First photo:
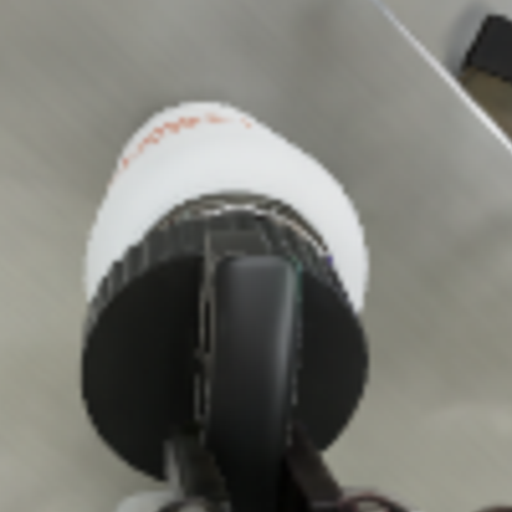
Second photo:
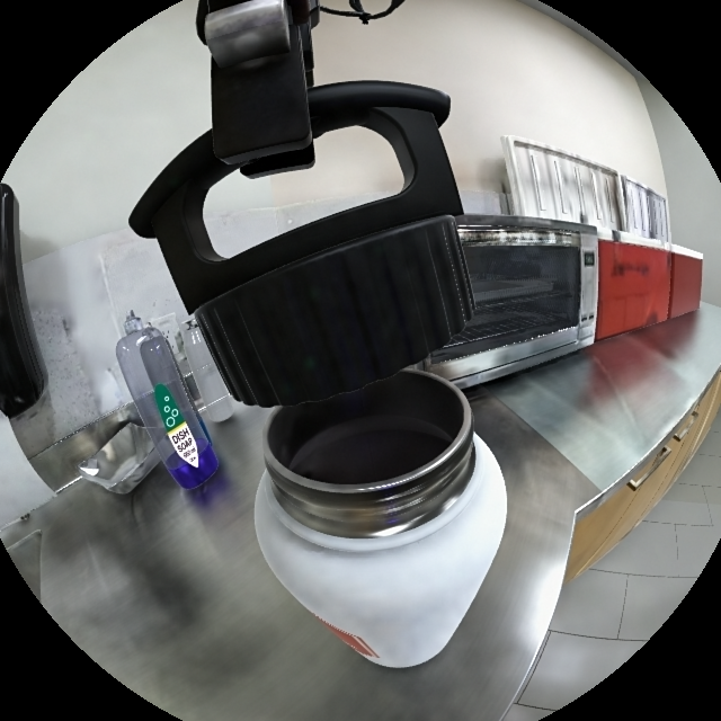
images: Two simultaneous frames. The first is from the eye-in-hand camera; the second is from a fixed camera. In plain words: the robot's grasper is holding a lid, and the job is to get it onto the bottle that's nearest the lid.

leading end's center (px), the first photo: (214, 339)
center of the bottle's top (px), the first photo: (231, 312)
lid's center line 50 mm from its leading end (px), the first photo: (236, 455)
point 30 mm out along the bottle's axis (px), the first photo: (241, 347)
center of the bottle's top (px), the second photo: (363, 409)
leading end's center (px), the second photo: (346, 330)
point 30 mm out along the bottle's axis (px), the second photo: (344, 303)
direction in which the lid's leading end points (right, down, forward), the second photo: [0.32, 0.86, 0.39]
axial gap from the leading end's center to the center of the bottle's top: 22 mm
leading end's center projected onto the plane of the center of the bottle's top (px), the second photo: (358, 400)
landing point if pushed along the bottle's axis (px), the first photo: (210, 315)
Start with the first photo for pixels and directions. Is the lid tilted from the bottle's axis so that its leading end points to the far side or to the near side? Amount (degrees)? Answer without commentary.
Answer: near side, 10°
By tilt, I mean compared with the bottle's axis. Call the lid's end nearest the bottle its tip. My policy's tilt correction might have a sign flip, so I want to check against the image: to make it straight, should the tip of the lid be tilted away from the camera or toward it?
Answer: The tip should be tilted away from the camera.
